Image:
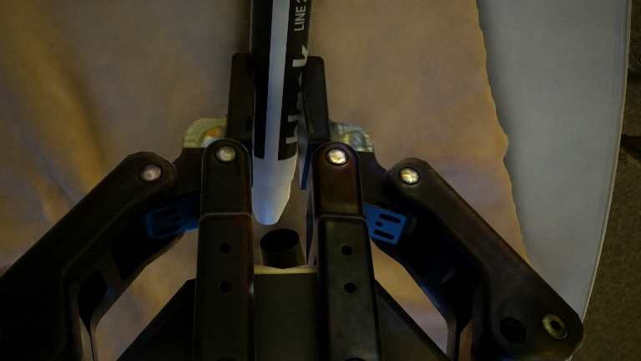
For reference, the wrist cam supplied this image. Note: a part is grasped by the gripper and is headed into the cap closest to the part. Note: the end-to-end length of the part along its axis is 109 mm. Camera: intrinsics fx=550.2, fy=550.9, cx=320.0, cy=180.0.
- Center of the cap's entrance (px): [279, 240]
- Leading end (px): [267, 218]
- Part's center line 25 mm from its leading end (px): [271, 157]
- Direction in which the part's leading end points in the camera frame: [-0.11, 0.85, 0.52]

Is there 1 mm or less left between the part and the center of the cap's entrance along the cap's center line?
No
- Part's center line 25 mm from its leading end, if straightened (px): [254, 156]
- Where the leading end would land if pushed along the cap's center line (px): [274, 250]

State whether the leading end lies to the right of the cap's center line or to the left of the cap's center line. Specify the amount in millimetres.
3 mm left

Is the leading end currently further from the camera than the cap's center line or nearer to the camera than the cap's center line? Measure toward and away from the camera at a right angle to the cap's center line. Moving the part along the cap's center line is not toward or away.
Nearer

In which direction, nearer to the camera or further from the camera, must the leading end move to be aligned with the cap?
Further

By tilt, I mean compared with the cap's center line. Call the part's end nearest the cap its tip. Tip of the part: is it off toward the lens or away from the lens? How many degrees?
Away from the lens, 3°

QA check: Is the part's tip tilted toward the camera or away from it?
The tip is tilted 3° away from the camera.

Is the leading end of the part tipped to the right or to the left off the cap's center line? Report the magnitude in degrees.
13° left

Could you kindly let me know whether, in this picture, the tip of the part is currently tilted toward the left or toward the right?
The tip is tilted toward the left.
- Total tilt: 13°
